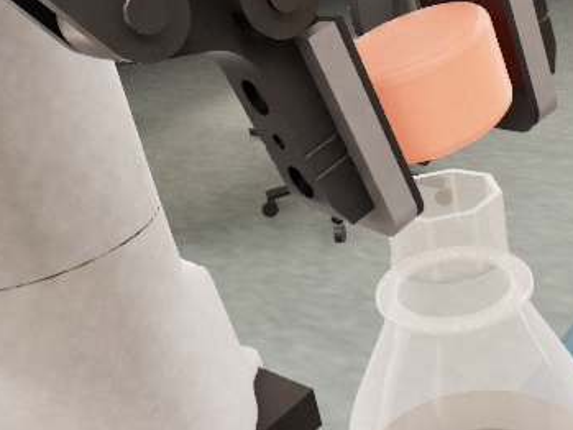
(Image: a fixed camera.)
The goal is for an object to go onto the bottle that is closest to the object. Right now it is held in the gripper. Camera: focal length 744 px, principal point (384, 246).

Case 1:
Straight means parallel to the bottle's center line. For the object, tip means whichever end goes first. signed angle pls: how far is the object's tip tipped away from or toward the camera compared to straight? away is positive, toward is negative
+6°
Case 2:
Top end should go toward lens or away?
away
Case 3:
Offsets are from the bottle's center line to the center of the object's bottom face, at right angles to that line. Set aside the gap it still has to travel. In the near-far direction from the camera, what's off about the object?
It's too near the camera.
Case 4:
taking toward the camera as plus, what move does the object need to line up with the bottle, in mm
-3.7 mm
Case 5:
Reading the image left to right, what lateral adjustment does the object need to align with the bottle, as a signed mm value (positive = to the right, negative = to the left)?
-0.9 mm
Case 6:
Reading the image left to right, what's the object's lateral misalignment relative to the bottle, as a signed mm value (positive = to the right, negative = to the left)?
+0.9 mm
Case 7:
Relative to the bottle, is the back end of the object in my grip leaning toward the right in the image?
No
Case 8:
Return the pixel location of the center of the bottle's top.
(440, 193)
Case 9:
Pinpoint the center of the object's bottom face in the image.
(436, 123)
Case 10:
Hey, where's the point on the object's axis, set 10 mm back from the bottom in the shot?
(416, 73)
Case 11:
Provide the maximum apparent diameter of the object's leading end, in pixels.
163
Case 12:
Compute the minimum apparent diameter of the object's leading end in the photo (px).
66
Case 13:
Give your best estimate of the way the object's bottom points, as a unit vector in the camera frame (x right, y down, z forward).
[0.37, 0.77, 0.51]
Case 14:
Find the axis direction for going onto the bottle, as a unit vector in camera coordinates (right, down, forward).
[0.16, 0.87, 0.46]
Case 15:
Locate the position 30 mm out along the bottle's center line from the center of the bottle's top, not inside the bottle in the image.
(419, 39)
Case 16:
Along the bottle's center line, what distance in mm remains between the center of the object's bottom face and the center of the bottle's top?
15.6 mm
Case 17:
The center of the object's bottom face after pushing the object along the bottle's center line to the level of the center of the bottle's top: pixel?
(446, 200)
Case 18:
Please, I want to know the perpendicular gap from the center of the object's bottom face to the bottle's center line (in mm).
3.8
